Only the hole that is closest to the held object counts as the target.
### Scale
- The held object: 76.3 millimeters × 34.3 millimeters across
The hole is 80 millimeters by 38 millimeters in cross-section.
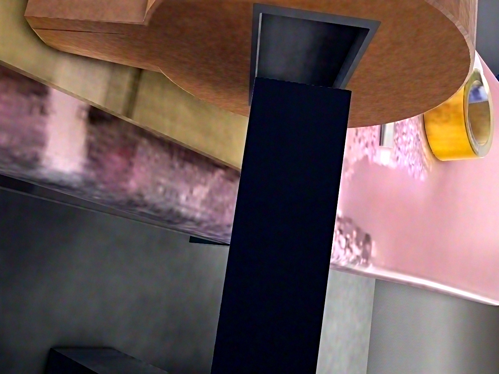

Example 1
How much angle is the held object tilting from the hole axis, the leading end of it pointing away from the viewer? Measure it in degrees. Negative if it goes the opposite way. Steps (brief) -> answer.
If it were straight, the held object would be seen about 68° from end-on
It's seen about 74° from end-on
Its rear end leans 74 - 68 = 6° away from the viewer, so its leading end points toward the viewer
=> -6
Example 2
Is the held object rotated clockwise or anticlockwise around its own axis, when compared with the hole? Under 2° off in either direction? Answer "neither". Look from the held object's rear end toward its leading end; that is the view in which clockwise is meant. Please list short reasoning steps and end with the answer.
Across its leading end, its midline runs from x=253, y=106 to x=331, y=118
Matched to the hole, that would run from x=253, y=106 to x=331, y=118
So it's rolled about 0°
=> neither
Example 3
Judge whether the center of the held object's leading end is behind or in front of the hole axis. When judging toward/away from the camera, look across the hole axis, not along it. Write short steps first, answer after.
Leading end at x=292, y=112, hole at x=299, y=73
Gap along the axis ≈ 15.6 mm
Pushed straight in, it lands at x=296, y=79
Its miss has a component of 6.4 px away from the viewer
Scale that way ≈ 1.05 px/mm
Offset = 6.4 / 1.05 = 6.1 mm
=> Behind
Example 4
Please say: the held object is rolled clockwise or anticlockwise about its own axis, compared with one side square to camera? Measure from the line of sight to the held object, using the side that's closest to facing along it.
Clockwise
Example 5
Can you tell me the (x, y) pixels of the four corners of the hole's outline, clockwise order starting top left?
x=259, y=12, x=370, y=28, x=326, y=113, x=253, y=102
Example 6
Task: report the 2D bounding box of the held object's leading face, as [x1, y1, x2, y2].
[252, 75, 352, 136]
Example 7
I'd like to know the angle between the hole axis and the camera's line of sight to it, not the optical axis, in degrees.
63°
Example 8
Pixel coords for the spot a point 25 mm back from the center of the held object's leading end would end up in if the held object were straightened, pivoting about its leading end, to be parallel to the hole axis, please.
x=284, y=167
